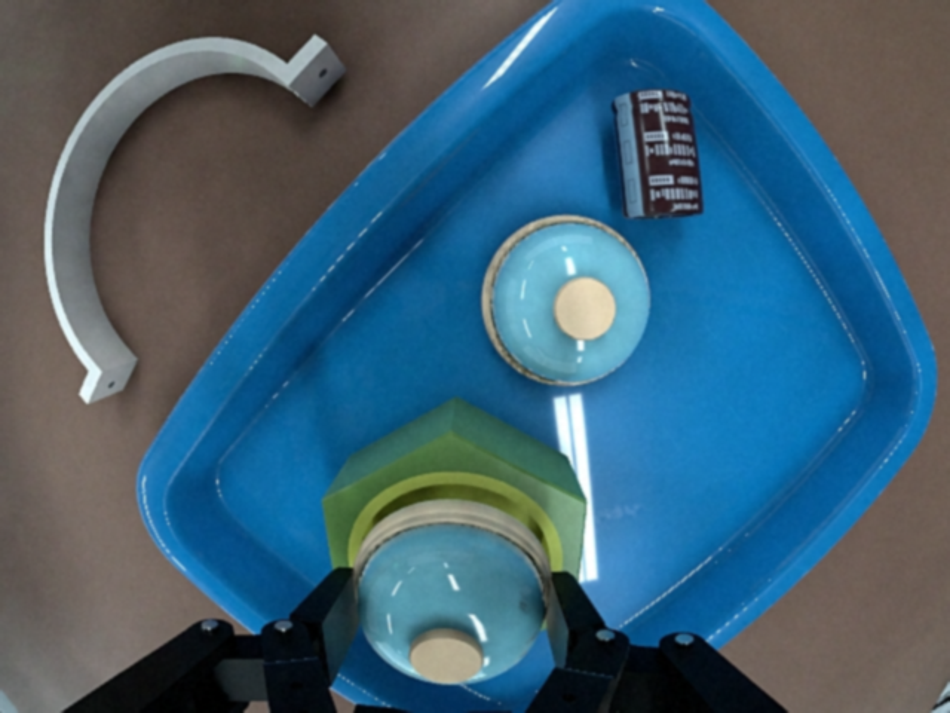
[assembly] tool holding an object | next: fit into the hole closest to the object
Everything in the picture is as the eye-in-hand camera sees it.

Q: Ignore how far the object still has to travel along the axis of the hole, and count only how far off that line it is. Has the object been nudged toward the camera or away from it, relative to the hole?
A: Toward it
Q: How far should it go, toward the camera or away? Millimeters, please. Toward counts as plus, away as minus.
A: -4 mm
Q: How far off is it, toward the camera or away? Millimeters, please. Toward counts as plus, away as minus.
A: +4 mm
